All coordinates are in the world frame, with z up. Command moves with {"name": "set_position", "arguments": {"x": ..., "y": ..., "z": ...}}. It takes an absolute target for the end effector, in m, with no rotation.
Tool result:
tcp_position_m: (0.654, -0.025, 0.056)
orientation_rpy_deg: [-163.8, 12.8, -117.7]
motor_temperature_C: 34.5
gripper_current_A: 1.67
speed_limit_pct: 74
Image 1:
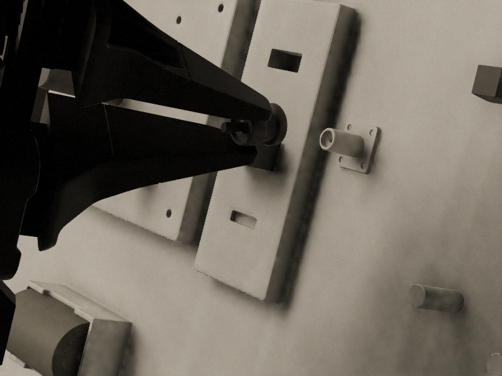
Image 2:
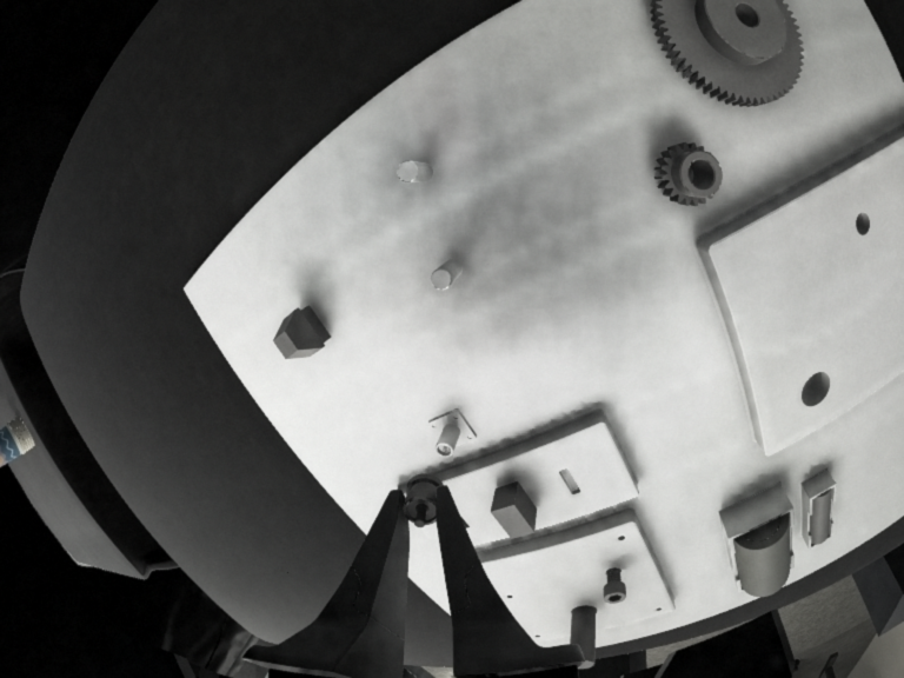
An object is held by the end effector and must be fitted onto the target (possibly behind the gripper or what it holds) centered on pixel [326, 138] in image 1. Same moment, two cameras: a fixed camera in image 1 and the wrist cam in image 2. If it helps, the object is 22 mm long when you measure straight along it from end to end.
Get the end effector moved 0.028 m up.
{"name": "set_position", "arguments": {"x": 0.654, "y": -0.025, "z": 0.084}}
